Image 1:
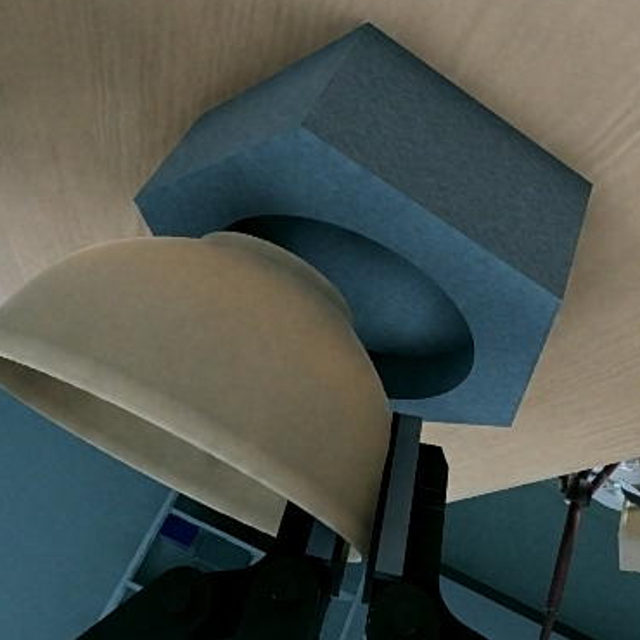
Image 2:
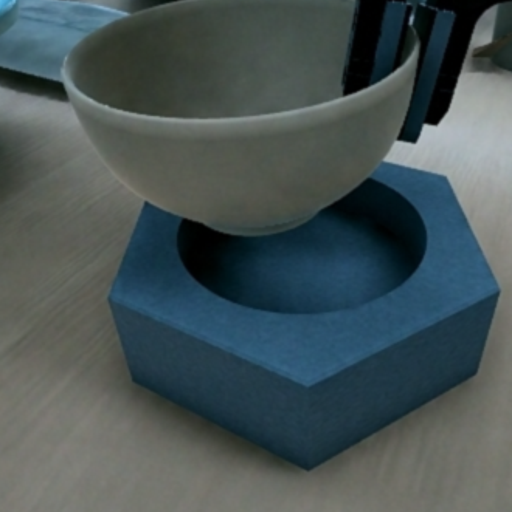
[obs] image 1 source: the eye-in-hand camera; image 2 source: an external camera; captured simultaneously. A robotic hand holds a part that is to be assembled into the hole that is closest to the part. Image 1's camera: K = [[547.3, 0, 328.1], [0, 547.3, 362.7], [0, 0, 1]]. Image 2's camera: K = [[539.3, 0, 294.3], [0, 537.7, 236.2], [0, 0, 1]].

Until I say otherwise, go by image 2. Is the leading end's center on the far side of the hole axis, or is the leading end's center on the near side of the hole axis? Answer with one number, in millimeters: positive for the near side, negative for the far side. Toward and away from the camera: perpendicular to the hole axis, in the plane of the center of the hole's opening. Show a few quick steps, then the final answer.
Image 2: leading end at (259, 192), hole at (301, 226)
Image 1: leading end at (273, 295), hole at (334, 323)
Let g be the gap along the axis, d the offset away from image 2's camera, and s the offset to the right in image 2
s ≈ -14.0 mm
In image 2 it looks 12.2 mm out along the axis: 0.81 g + 0.58 d + 0.03 s = 12.2
In image 1 it looks 0.5 mm out along the axis: 0.87 g - 0.46 d - 0.19 s = 0.5
Solving: g = 5.2 mm, d = 14.5 mm
So: -14.5

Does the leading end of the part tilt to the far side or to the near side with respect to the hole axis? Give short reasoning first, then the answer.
If it were straight, the part would be seen about 58° from end-on
It's seen about 56° from end-on
Its tail end leans 58 - 56 = 2° to the near side, so its leading end points to the far side
So: far side

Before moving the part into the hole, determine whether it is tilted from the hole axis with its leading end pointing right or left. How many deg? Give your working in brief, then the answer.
Leading end at (259, 192)
50 mm back along its center line: (242, 50)
If it were straight, that would be at (249, 46)
The difference has a component of 6.8 px left
At about 3.44 px/mm, that's 6.8 / 3.44 = 2.0 mm
Its tail end leans asin(2.0 / 50) = 2° that way, so its leading end points right
So: 2° right
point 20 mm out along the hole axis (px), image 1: (306, 379)
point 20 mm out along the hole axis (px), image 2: (301, 174)
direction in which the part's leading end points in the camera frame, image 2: [0.05, 0.77, 0.63]
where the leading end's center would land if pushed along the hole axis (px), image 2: (259, 204)
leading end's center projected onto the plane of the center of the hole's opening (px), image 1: (281, 280)
